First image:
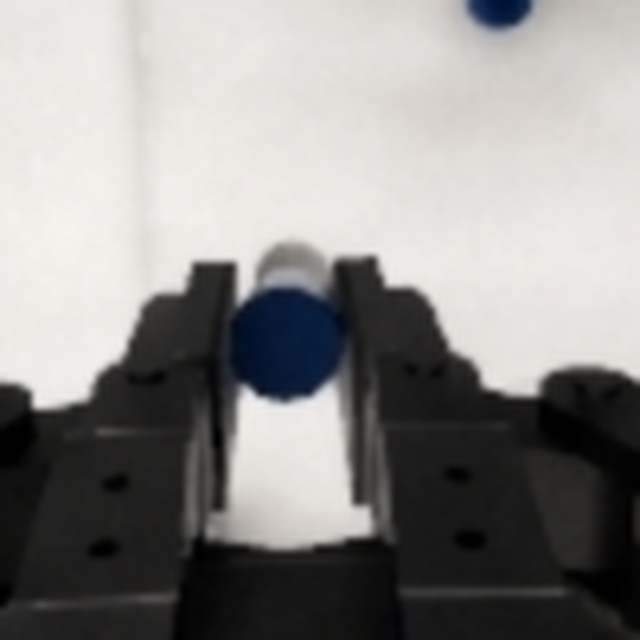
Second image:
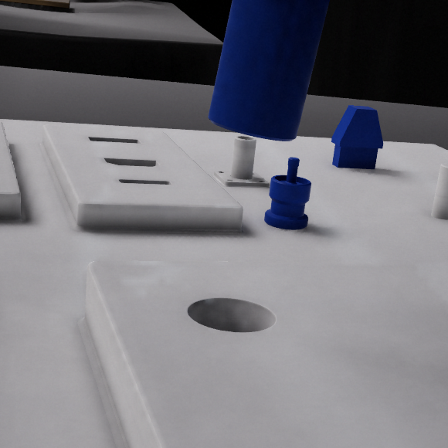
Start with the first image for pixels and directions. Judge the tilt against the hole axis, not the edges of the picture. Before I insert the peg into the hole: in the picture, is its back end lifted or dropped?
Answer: Lifted
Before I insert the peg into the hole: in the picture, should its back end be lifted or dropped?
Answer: Dropped
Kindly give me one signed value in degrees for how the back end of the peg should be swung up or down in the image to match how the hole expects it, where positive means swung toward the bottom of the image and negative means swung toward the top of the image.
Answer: +7°
